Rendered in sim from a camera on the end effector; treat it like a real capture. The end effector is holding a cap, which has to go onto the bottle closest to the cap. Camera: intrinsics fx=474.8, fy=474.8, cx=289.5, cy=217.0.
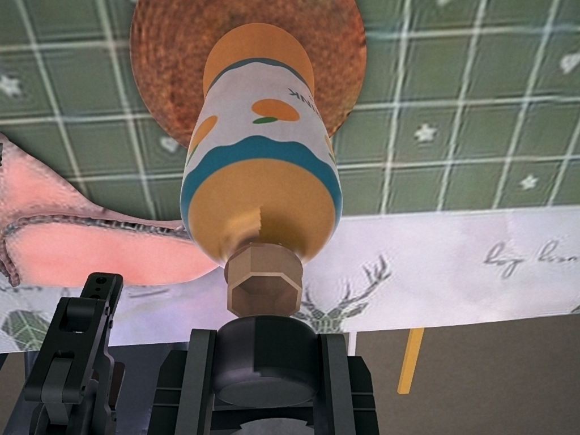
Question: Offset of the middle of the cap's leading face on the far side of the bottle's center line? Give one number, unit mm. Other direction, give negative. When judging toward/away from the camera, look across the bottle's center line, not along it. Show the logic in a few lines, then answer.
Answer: Leading end at (266, 333), bottle at (264, 299)
Gap along the axis ≈ 11.0 mm
Pushed straight on, it lands at (265, 305)
Its miss has a component of 6.1 px to the far side
Scale that way ≈ 2.2 px/mm
Offset = 6.1 / 2.2 = 2.8 mm
Answer: 2.8

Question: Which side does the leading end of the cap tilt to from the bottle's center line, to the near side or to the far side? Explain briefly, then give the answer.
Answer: Leading end at (266, 333)
10 mm back along its center line: (265, 367)
If it were straight, that would be at (267, 362)
The difference has a component of 5.8 px to the far side
At about 2.17 px/mm, that's 5.8 / 2.17 = 2.7 mm
Its rear end leans asin(2.7 / 10) = 16° that way, so its leading end points to the near side
Answer: Near side

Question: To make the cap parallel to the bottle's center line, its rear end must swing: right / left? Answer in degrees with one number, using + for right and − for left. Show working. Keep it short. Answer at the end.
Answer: Leading end at (266, 333)
10 mm back along its center line: (265, 367)
If it were straight, that would be at (267, 362)
The difference has a component of 1.5 px left
At about 3.57 px/mm, that's 1.5 / 3.57 = 0.4 mm
Its rear end leans asin(0.4 / 10) = 2° that way, so its leading end points right
Answer: 2

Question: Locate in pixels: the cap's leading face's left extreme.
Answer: (216, 333)

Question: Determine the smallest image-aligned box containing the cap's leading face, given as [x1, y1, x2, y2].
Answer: [216, 311, 316, 352]

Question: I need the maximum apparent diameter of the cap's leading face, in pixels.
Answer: 100 px

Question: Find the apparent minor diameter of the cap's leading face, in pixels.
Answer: 41 px

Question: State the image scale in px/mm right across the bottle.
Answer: 3.2

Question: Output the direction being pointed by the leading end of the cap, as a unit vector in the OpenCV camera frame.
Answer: [-0.01, -0.80, 0.61]

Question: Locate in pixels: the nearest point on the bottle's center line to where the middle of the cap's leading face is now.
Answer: (264, 327)

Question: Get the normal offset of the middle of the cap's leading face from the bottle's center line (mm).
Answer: 2.8 mm
